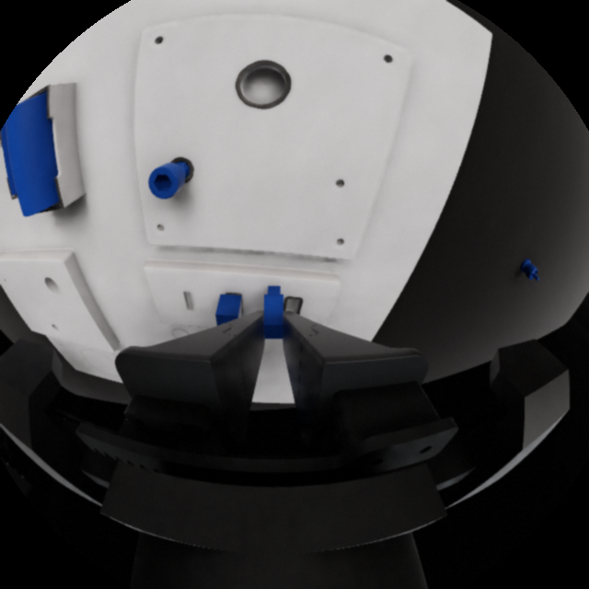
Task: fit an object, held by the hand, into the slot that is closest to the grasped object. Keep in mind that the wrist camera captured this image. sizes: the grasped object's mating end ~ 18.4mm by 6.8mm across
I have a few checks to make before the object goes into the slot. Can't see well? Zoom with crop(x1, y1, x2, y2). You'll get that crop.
crop(210, 240, 340, 370)
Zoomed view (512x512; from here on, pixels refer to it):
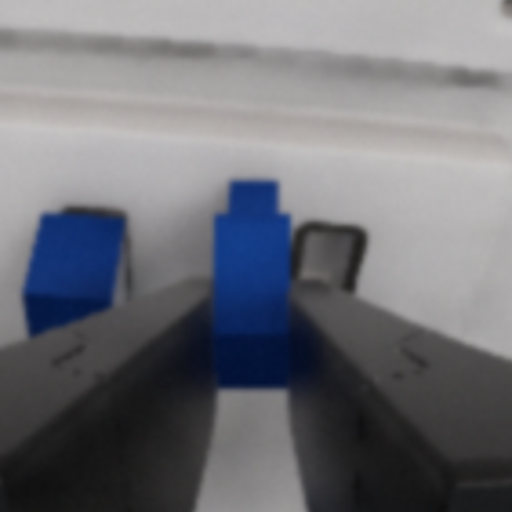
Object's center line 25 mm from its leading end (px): (252, 354)
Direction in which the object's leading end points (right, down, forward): [-0.05, -0.59, 0.81]
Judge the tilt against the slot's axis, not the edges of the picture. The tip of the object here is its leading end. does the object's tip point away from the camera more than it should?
yes
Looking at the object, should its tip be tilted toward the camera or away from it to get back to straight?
toward
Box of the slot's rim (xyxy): [291, 230, 356, 318]
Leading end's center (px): (254, 232)
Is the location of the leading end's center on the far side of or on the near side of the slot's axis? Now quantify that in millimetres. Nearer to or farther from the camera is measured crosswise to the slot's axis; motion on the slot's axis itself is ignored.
Near side, 12.6 mm
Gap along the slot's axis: 2.6 mm
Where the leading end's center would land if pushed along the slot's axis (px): (254, 220)
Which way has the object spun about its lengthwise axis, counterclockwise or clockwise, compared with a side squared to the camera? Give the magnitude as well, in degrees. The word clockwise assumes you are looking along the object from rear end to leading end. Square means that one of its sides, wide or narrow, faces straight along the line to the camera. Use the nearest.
Counterclockwise, 2 degrees
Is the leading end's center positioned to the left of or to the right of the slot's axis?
Left
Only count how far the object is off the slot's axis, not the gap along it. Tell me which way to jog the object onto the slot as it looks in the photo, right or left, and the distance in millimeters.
Right, 10.1 millimeters
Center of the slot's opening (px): (322, 277)
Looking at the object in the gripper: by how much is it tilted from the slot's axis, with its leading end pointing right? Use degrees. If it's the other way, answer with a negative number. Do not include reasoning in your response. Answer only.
0
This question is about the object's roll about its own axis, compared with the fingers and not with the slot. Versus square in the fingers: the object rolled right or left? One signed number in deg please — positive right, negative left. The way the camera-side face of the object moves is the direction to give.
0
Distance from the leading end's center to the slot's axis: 16.2 mm
